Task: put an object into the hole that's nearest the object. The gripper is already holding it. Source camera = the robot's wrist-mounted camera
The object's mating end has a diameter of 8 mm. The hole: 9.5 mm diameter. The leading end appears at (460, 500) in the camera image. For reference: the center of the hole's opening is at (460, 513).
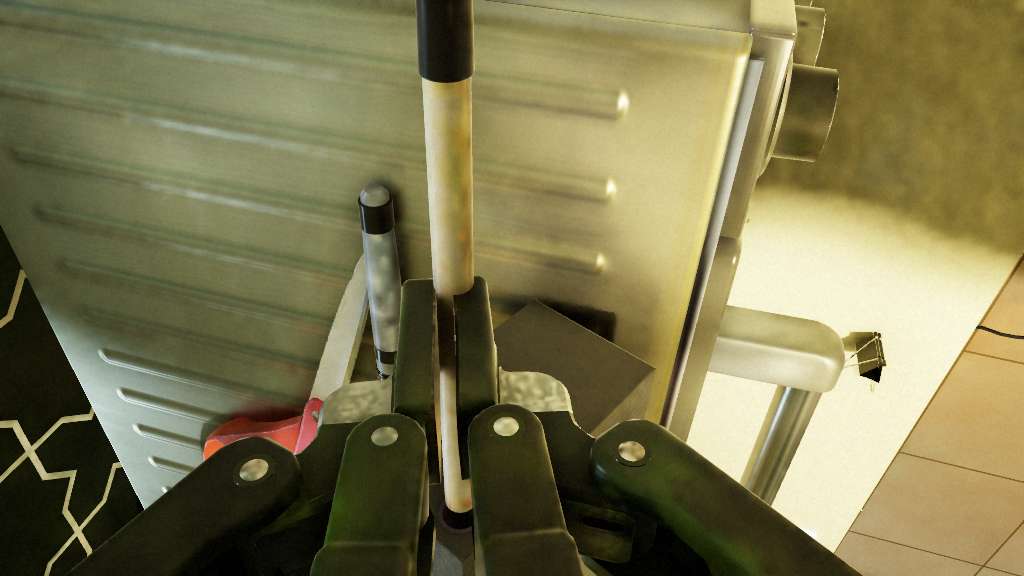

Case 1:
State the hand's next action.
It's lined up and straight, so guide it straight in.
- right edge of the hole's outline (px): (478, 512)
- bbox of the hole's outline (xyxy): [442, 498, 478, 529]
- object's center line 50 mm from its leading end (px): (456, 358)
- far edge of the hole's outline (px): (460, 498)
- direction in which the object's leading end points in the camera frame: [-0.02, 0.79, 0.61]
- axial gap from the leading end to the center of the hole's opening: 6 mm
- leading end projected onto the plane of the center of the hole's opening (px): (460, 514)
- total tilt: 2°
